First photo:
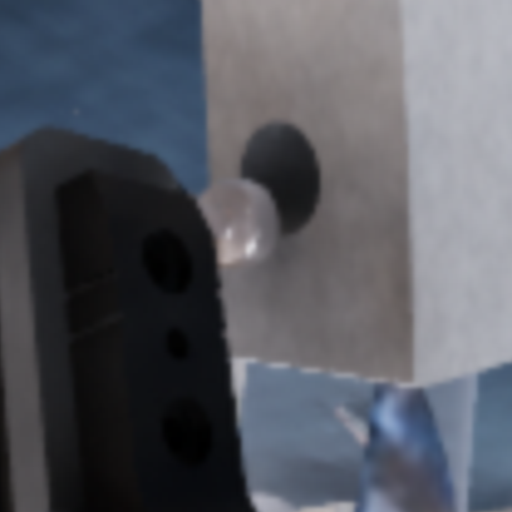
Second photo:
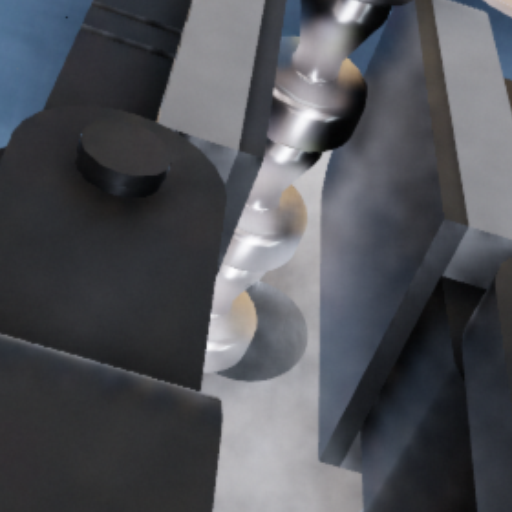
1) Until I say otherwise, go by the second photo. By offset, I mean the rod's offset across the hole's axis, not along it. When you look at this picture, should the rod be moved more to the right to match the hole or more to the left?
right
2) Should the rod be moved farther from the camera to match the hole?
Yes
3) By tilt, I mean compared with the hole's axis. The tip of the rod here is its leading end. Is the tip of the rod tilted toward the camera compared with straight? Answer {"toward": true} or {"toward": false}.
{"toward": true}
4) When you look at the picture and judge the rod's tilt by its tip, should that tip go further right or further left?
The tip should go further right.
